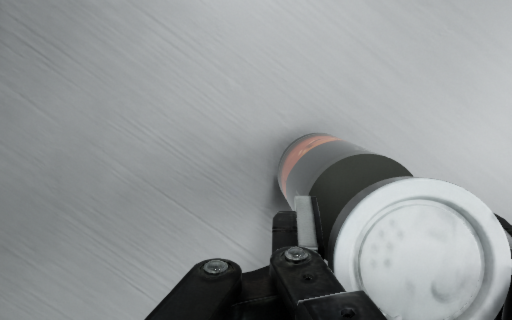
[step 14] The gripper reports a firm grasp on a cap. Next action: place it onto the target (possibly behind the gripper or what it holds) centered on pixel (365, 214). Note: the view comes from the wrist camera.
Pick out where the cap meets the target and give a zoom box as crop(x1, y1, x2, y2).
crop(212, 20, 512, 320)
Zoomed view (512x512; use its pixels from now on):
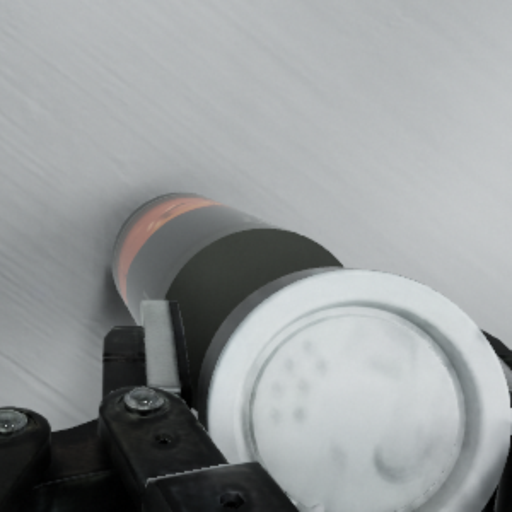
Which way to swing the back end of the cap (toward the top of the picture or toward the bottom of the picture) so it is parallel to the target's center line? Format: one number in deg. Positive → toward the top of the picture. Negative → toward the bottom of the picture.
-8
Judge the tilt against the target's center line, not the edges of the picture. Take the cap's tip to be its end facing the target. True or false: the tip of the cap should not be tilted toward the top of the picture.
False
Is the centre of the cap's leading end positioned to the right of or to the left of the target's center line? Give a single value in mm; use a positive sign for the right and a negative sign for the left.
-0.1
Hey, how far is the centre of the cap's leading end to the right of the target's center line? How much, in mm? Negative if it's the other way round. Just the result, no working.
-0.1
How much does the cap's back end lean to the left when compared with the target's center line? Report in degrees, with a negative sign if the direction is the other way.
5
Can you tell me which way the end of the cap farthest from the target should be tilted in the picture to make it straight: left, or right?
Right
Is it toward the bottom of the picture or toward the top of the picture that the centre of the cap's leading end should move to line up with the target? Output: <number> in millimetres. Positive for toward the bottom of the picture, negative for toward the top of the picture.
-0.5
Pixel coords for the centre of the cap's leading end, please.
x=333, y=402
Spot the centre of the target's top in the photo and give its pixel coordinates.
x=261, y=331
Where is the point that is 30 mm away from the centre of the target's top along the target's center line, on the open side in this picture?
x=312, y=378
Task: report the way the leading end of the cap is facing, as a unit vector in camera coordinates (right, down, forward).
[0.03, -0.01, 1.00]
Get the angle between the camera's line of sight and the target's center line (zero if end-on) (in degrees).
21
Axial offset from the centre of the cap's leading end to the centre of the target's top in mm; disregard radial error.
39.9 mm
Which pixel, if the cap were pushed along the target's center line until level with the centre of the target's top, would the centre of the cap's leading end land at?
x=260, y=334
